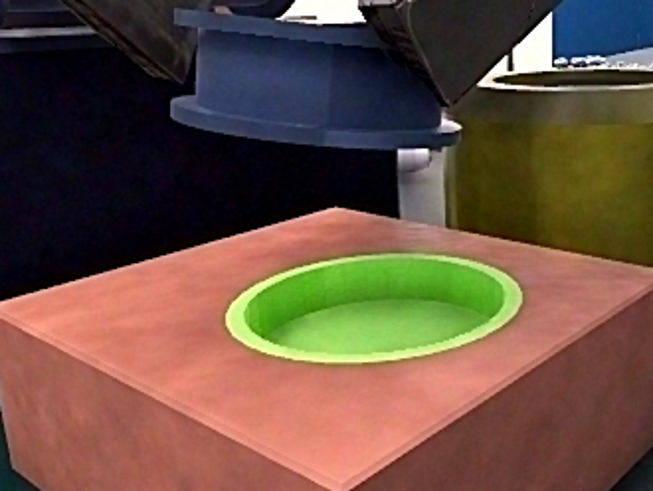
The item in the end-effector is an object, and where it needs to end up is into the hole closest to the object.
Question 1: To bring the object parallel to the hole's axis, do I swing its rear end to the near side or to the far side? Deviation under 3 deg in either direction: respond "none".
none
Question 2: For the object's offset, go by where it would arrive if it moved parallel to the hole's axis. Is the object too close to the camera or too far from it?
Too close
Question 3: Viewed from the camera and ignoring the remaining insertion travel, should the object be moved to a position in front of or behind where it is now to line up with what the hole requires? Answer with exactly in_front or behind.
behind
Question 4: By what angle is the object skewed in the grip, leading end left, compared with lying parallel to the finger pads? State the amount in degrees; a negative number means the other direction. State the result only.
2
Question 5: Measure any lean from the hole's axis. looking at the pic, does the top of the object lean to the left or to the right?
right
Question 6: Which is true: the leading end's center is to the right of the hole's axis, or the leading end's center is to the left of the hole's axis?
Left
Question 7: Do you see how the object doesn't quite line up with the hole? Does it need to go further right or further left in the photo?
It needs to go further right.
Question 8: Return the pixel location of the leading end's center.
(320, 125)
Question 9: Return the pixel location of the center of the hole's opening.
(377, 298)
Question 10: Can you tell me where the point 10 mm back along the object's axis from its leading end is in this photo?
(325, 56)
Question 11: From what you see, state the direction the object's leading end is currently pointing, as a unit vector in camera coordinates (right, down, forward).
[-0.11, 0.98, 0.19]
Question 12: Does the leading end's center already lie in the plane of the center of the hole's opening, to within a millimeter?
No
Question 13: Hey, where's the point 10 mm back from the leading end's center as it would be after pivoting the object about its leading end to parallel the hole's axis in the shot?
(315, 55)
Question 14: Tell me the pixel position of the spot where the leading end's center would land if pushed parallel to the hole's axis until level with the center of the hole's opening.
(336, 325)
